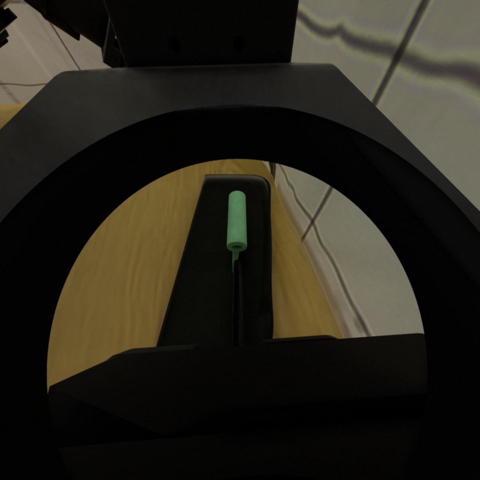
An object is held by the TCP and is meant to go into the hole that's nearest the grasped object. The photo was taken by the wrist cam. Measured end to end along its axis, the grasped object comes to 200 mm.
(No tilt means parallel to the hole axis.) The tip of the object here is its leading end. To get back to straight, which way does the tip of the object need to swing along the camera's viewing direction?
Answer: Away from the camera
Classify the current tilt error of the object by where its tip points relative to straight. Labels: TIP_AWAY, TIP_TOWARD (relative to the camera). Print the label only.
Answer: TIP_TOWARD
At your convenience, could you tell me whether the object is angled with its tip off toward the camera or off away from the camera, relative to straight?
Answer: Toward
